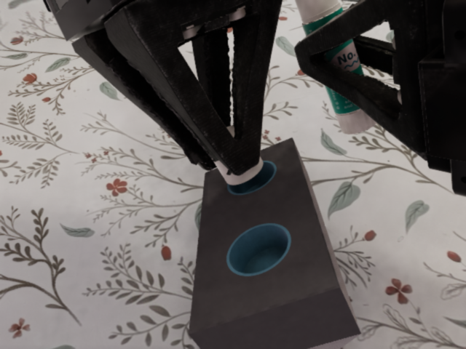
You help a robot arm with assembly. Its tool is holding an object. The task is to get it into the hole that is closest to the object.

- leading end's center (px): (244, 171)
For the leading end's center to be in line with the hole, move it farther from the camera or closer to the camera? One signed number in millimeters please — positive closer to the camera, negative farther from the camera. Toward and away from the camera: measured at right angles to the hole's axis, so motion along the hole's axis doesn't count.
-0.7
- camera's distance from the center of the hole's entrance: 18.6 cm
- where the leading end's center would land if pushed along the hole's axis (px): (248, 179)
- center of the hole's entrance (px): (251, 177)
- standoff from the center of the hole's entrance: 4.8 mm
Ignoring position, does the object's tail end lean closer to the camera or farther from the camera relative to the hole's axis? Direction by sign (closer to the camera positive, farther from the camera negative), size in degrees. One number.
-2
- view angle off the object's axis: 64°
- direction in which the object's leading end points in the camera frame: [0.47, 0.77, 0.44]
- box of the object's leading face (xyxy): [226, 158, 263, 185]
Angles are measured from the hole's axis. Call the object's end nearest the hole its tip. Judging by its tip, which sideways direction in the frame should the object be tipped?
Left
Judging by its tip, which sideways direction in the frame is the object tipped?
Right
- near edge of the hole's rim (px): (257, 188)
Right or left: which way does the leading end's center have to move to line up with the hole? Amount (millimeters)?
1.7 mm right
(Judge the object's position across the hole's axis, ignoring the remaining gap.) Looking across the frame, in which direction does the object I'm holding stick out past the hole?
To the left.
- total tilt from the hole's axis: 4°
